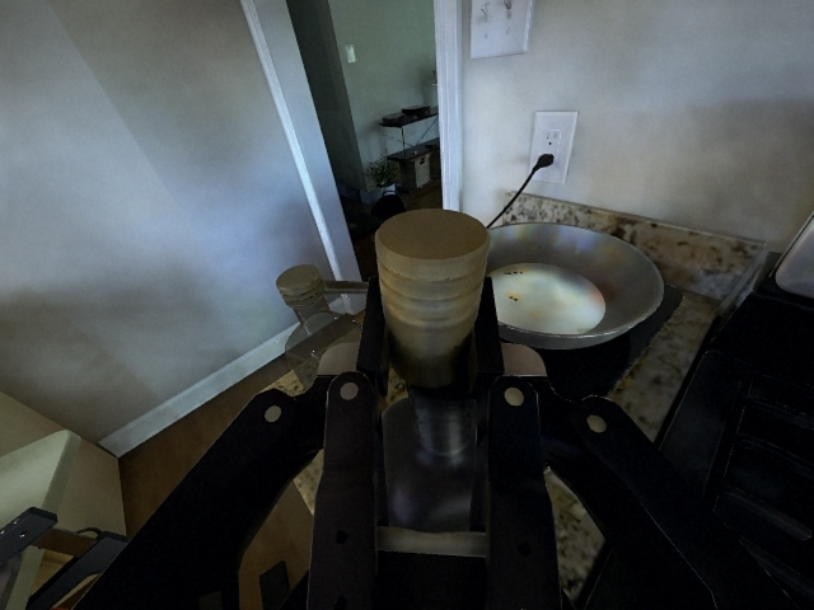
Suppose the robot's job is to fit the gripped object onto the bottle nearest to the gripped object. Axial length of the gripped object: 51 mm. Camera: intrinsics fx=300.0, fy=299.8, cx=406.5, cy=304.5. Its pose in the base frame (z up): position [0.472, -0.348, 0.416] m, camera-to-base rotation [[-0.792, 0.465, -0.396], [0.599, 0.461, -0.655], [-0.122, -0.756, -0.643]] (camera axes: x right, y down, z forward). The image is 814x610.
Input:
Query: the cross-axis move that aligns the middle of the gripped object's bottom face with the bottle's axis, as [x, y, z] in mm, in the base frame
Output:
[-3.8, 0.0, 0.0]
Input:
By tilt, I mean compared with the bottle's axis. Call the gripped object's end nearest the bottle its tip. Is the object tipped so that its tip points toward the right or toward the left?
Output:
Its tip points toward the left.
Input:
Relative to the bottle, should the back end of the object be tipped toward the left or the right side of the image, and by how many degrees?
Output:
Toward the left side, 5 degrees
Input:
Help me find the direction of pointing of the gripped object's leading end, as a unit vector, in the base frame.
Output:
[0.07, -0.06, -1.00]
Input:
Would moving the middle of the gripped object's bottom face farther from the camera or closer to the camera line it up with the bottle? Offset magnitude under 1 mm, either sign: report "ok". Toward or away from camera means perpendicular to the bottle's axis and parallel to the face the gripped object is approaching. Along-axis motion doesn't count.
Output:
Farther
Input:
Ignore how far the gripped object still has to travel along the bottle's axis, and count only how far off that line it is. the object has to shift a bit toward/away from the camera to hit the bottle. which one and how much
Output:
away, 2 mm
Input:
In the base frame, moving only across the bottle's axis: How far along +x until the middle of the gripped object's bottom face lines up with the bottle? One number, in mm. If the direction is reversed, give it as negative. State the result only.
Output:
-4
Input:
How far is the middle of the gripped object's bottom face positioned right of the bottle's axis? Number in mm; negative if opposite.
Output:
-3
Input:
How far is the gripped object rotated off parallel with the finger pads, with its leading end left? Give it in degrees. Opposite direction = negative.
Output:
0
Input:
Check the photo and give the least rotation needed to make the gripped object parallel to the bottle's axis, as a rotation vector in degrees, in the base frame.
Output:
[3, 4, 0]
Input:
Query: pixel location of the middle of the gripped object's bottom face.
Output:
(428, 354)
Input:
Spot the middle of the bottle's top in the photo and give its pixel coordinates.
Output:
(437, 361)
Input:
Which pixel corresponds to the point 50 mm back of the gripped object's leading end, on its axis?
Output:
(431, 234)
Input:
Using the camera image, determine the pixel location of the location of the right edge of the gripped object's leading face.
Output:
(468, 352)
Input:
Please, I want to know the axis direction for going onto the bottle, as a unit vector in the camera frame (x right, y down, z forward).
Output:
[0.12, 0.76, 0.64]
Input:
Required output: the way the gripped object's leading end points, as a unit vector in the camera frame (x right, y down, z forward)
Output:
[0.03, 0.76, 0.65]
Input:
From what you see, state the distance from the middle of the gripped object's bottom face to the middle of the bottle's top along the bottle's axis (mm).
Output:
8 mm
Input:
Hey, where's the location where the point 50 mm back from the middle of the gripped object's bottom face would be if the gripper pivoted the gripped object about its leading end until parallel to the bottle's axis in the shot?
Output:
(415, 234)
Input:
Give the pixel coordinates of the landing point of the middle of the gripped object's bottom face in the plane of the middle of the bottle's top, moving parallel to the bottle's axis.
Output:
(430, 366)
